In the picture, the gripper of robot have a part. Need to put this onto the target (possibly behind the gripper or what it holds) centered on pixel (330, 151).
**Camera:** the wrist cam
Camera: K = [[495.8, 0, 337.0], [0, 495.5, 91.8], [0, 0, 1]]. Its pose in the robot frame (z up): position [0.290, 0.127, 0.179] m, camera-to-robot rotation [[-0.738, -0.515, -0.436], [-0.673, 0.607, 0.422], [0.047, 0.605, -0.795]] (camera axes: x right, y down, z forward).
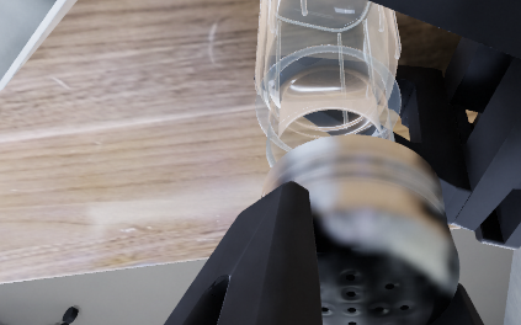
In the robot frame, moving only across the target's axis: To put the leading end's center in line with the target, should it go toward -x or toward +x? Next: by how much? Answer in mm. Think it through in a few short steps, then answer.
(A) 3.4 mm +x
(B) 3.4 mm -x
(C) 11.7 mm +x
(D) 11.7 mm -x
Move to the right ≈ -3.6 mm, along [-0.70, -0.71, 0.00]
Move away from the viewer ≈ 8.4 mm, along [-0.71, 0.70, 0.00]
x: -3.6 × -0.7 + 8.4 × -0.71 = -3.4 mm
Answer: B
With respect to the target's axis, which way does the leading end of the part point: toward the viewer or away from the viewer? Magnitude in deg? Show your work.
If it were straight, the part would be seen about 50° from end-on
It's seen about 49° from end-on
Its tail end leans 50 - 49 = 1° toward the viewer, so its leading end points away from the viewer
Answer: 1° away
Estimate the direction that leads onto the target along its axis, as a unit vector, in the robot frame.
[0.00, 0.00, -1.00]
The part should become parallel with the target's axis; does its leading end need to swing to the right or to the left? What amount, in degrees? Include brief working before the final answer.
Leading end at (351, 200)
20 mm back along its center line: (352, 301)
If it were straight, that would be at (360, 302)
The difference has a component of 8.8 px to the left
At about 6.49 px/mm, that's 8.8 / 6.49 = 1.4 mm
Its tail end leans asin(1.4 / 20) = 4° that way, so its leading end points to the right
Answer: 4° left
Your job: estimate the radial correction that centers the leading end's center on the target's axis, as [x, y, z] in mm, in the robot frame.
[-3.4, 8.5, 0.0]
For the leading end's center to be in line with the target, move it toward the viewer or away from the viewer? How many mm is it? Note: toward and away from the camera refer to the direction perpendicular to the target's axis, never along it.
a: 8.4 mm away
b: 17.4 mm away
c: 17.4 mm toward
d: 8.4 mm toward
a
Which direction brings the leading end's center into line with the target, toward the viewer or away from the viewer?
Away
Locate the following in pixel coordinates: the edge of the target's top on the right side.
(395, 146)
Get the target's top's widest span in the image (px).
129
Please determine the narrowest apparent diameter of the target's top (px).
93
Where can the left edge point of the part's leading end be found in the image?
(263, 202)
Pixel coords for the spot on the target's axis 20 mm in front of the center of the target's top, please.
(334, 221)
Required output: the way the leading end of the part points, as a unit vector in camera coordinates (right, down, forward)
[0.02, -0.60, 0.80]
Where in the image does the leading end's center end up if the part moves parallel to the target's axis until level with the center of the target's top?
(344, 122)
